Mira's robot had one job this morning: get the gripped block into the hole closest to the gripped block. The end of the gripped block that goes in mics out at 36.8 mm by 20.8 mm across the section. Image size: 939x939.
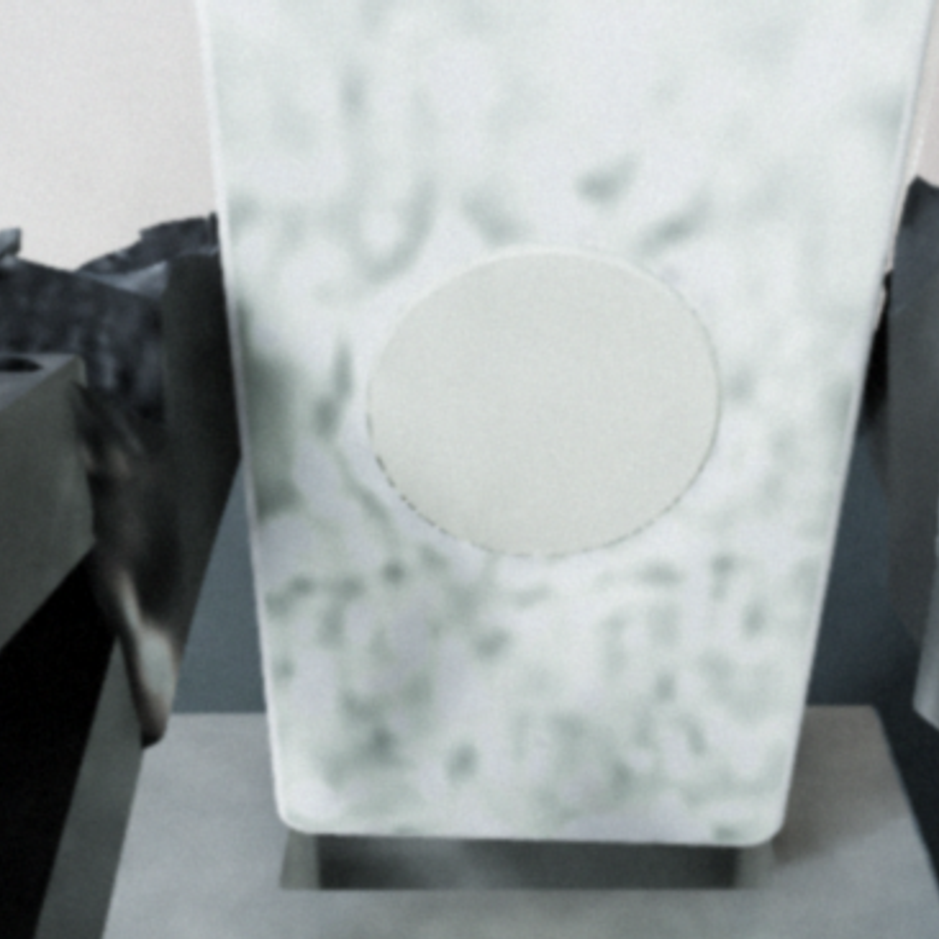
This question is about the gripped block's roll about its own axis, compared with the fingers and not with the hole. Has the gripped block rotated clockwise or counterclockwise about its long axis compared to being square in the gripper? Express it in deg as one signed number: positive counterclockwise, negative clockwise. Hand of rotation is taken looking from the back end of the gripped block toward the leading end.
-1
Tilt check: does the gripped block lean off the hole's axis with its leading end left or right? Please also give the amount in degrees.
1 degree left
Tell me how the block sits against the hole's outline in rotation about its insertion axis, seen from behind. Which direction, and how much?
Clockwise, 2 degrees
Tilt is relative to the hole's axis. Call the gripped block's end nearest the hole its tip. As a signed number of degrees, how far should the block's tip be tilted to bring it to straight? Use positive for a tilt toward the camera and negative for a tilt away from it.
+11°
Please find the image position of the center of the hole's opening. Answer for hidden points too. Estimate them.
(524, 809)
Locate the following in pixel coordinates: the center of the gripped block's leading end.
(527, 747)
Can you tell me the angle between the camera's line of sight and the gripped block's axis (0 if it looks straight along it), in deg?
47
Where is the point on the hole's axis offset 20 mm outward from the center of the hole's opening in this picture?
(524, 582)
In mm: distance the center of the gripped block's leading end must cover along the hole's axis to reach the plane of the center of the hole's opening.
5.7 mm
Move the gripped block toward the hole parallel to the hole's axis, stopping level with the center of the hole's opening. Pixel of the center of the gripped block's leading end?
(528, 808)
